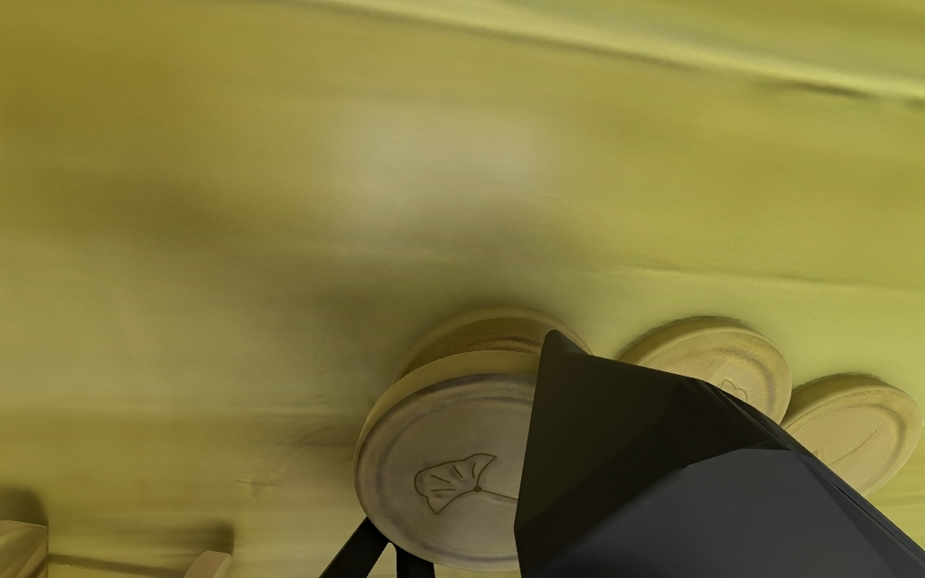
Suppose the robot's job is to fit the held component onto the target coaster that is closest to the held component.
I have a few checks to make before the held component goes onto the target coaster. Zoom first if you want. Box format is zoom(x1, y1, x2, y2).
zoom(230, 128, 680, 578)
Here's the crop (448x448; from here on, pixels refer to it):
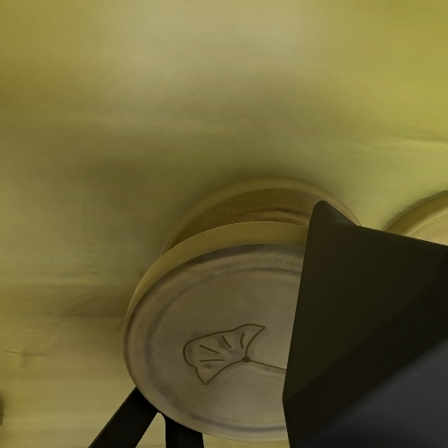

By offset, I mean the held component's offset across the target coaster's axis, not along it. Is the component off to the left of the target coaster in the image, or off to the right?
It's off to the left.

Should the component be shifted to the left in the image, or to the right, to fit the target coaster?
It should be shifted to the right.
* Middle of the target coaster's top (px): (267, 283)
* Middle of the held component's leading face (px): (258, 330)
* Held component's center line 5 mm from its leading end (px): (259, 344)
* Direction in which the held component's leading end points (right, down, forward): [0.01, -0.37, 0.93]

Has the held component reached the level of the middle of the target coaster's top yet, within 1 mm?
No
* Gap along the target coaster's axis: 20.0 mm
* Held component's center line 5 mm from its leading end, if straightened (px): (261, 344)
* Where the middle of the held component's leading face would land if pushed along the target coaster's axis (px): (249, 284)
